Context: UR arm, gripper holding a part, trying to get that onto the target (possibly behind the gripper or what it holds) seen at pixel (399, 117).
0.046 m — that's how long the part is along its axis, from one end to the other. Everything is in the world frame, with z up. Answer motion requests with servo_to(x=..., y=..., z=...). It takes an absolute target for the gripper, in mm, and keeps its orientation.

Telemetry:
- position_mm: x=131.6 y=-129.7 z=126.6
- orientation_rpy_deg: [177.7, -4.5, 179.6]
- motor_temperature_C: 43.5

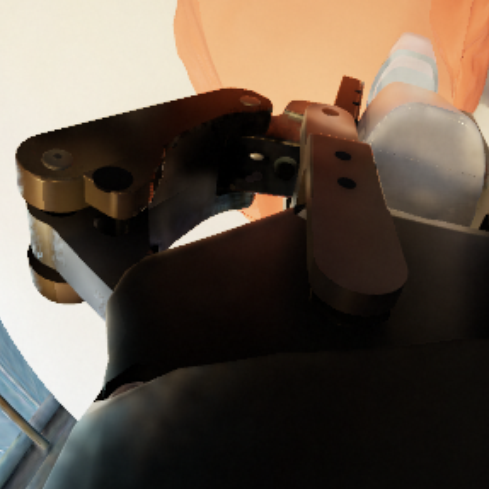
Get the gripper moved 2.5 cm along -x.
servo_to(x=106.6, y=-129.7, z=126.6)
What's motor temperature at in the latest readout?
43.5 C
